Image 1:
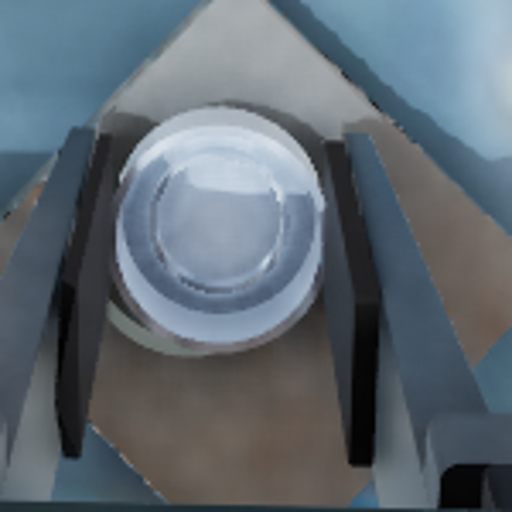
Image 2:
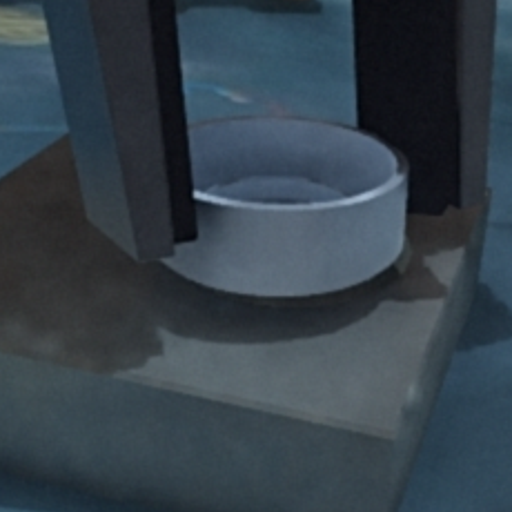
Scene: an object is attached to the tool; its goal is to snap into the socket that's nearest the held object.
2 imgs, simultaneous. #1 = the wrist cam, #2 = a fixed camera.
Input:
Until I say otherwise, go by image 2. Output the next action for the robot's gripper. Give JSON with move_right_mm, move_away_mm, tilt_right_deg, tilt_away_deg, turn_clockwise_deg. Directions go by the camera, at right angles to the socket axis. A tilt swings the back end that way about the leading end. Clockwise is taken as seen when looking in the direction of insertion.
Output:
{"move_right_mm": 1.6, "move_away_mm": 8.0, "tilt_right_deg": 1, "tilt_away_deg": -3, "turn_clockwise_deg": 0}
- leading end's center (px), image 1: [218, 211]
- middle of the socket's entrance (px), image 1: [189, 244]
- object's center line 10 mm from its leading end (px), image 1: [218, 233]
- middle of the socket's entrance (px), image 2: [289, 241]
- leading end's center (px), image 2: [278, 239]
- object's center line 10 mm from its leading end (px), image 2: [279, 171]
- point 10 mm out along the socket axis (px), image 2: [292, 179]
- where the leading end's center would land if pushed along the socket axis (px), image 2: [277, 268]
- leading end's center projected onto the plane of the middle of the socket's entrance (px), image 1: [218, 203]
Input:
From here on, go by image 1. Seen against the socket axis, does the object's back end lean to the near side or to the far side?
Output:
far side
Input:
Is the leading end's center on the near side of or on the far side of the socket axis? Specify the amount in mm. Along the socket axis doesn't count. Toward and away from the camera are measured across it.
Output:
7 mm to the near side
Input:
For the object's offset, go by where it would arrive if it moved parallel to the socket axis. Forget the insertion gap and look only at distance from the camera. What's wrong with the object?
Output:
Too close to the camera.
